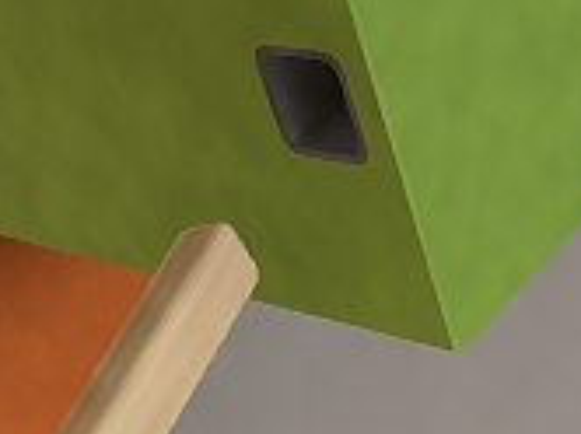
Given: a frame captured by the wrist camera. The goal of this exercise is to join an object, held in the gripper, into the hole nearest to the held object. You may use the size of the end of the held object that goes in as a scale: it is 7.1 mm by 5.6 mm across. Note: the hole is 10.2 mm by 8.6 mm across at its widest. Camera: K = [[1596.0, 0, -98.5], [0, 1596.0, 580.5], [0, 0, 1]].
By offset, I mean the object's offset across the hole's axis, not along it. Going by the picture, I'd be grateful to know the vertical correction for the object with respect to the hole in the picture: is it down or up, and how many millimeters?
Up, 3.7 mm
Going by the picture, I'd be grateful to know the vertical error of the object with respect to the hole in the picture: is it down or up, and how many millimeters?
Down, 3.7 mm
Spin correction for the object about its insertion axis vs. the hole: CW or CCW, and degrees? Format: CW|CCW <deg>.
CW 10.1
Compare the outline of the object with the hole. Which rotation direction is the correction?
Clockwise
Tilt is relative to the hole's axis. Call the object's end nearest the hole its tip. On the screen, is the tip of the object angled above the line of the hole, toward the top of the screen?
Yes
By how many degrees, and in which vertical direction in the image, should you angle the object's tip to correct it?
11.3° down
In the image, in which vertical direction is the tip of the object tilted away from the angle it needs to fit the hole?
Up
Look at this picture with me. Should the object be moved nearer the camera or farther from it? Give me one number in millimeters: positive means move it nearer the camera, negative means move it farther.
+4.2 mm
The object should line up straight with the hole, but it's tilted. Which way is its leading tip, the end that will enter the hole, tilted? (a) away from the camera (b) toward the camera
a
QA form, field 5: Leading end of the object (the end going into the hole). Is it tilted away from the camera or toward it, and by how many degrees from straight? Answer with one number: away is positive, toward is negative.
11.5°
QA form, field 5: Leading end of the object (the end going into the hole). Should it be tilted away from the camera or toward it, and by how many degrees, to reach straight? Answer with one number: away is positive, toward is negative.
-11.5°
